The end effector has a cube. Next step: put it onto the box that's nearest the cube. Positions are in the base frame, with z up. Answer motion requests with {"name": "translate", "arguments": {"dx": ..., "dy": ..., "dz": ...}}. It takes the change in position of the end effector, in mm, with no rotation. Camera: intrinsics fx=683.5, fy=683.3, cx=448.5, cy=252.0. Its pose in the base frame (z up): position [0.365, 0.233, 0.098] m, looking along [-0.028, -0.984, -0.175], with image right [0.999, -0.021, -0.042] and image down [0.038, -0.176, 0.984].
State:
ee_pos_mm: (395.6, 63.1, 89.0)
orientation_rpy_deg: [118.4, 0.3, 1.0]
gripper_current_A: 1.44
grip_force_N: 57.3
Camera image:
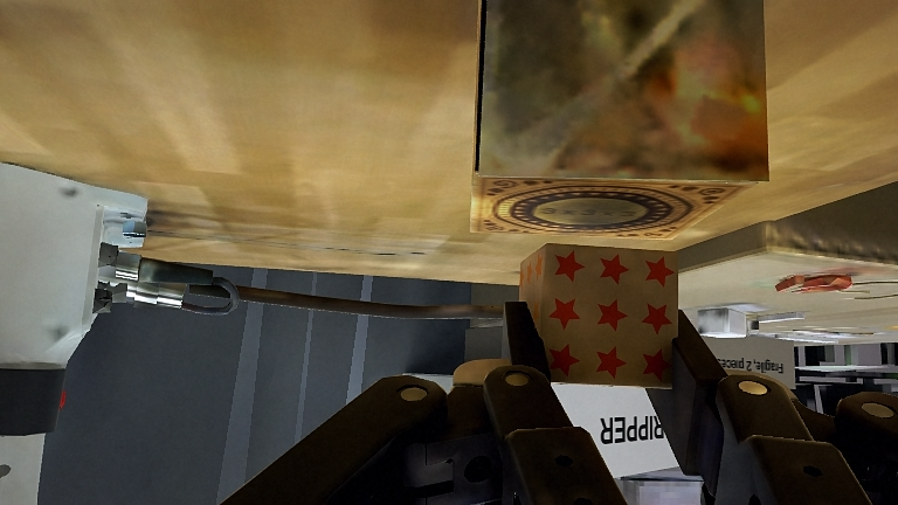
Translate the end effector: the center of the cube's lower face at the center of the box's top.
{"name": "translate", "arguments": {"dx": -1.1, "dy": 0.7, "dz": -10.5}}

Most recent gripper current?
1.44 A
